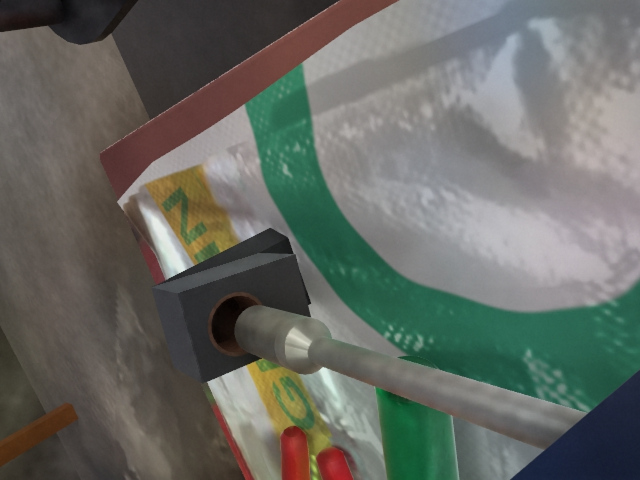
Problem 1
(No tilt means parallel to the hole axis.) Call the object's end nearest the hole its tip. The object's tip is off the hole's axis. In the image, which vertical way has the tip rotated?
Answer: Up

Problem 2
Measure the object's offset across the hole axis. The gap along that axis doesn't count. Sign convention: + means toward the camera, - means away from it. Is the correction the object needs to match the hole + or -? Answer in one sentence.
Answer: The correction is +.

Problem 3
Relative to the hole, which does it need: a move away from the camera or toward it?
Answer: toward
